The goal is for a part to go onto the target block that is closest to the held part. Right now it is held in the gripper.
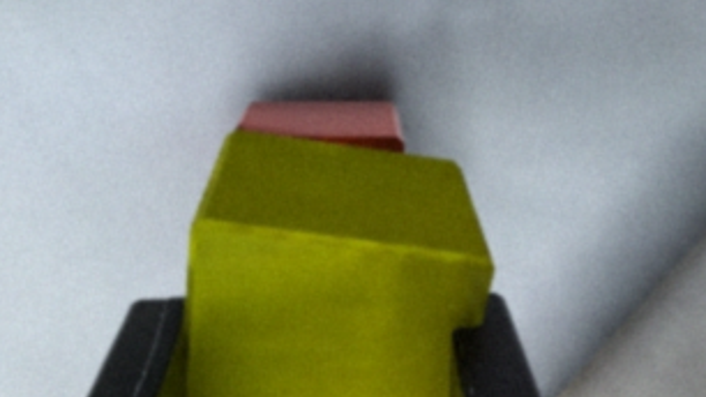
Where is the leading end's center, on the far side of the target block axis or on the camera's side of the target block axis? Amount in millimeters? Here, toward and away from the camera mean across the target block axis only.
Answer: 7.5 mm to the camera's side
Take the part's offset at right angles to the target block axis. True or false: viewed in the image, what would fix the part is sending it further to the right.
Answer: False
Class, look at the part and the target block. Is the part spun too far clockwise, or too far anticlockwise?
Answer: clockwise
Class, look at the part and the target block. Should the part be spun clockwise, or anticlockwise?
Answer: anticlockwise
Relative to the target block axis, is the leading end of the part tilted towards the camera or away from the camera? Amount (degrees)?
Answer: 4.8° towards
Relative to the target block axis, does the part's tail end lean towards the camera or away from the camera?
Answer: away
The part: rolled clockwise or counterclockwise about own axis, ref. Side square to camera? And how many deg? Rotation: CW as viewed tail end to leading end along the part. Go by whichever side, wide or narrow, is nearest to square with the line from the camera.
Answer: 5.9° clockwise
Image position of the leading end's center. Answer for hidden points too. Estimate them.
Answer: [330, 247]
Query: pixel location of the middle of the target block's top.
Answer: [316, 221]
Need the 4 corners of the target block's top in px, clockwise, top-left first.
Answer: [224, 137], [405, 137], [401, 299], [233, 299]
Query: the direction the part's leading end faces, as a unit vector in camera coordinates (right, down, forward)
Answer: [0.00, -0.43, 0.90]
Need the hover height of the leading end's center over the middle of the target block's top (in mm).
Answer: 29.1
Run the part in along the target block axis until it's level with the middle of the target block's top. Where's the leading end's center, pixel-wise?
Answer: [334, 181]
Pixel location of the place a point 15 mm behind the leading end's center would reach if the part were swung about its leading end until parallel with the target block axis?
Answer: [327, 295]
